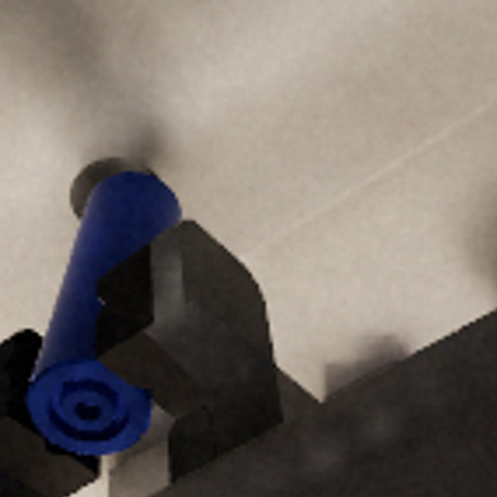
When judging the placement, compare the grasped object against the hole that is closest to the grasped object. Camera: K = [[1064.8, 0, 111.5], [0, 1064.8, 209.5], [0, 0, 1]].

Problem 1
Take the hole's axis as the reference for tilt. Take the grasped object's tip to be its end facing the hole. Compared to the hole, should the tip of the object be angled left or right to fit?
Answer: Left.
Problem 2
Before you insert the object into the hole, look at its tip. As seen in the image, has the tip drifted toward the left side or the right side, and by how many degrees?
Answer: The right side, 4.1 degrees
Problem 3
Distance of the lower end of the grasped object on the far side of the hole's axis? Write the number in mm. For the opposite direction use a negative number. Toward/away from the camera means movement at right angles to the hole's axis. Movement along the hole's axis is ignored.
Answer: -3.5
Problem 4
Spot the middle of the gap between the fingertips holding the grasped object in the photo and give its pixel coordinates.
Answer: (98, 316)
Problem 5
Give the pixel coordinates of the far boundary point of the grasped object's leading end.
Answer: (129, 252)
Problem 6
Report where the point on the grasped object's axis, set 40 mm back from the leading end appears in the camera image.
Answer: (98, 365)
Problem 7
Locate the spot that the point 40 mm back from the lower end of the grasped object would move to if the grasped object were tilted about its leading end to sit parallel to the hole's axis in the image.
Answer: (117, 383)
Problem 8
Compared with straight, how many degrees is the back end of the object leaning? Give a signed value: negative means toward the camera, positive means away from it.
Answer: -4.0°
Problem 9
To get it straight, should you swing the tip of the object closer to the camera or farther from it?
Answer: closer
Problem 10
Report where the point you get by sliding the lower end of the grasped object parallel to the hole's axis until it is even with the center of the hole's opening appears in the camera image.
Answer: (136, 184)
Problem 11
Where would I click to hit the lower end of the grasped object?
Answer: (133, 212)
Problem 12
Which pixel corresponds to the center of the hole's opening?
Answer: (117, 199)
